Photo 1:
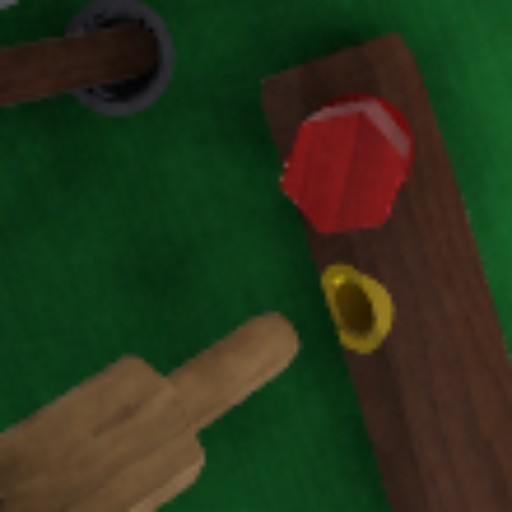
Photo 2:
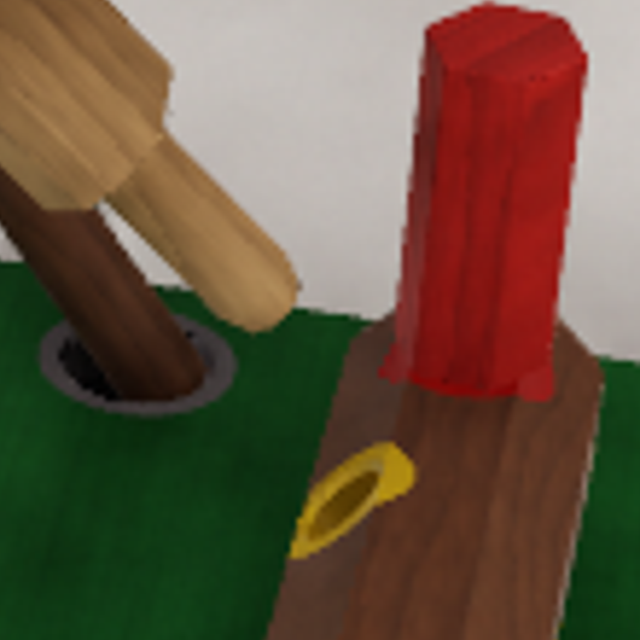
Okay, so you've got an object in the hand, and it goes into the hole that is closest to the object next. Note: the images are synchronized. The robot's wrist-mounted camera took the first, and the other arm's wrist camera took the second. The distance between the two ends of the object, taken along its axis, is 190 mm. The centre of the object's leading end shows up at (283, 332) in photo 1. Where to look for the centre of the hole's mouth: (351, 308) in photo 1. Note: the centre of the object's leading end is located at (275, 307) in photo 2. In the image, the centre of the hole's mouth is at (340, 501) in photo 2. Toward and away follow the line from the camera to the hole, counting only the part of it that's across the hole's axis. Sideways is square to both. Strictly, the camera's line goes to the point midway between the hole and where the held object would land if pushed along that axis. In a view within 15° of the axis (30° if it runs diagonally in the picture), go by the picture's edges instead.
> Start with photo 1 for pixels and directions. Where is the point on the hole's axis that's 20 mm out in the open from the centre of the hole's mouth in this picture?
(247, 360)
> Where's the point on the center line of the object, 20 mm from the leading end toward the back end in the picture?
(173, 409)
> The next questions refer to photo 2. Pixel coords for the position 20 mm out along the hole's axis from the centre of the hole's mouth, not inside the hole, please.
(191, 345)
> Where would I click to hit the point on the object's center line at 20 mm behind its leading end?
(127, 157)
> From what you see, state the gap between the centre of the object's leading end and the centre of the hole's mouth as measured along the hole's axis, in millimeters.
17.5
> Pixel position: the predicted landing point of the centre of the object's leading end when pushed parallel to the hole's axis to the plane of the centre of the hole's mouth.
(404, 444)
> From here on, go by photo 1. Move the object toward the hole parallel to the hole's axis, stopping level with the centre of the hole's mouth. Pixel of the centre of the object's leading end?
(375, 286)
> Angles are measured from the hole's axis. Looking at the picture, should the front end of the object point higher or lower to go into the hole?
lower
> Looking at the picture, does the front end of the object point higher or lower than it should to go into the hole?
higher
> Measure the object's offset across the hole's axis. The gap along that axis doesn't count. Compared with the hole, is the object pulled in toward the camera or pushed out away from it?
Pulled in
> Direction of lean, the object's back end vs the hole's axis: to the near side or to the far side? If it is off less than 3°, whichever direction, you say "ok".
ok
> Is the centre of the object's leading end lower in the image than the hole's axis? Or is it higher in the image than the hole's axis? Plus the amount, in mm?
1.3 mm higher
